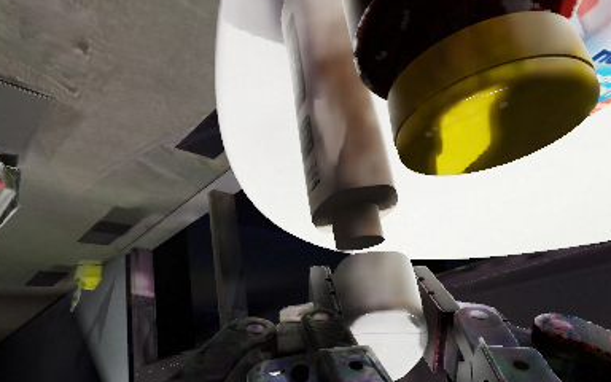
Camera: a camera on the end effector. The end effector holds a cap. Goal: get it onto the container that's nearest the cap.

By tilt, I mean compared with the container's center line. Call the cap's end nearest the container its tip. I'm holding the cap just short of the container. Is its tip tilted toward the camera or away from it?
Away from the camera.
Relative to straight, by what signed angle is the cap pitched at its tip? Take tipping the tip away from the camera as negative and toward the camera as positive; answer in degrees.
-27°
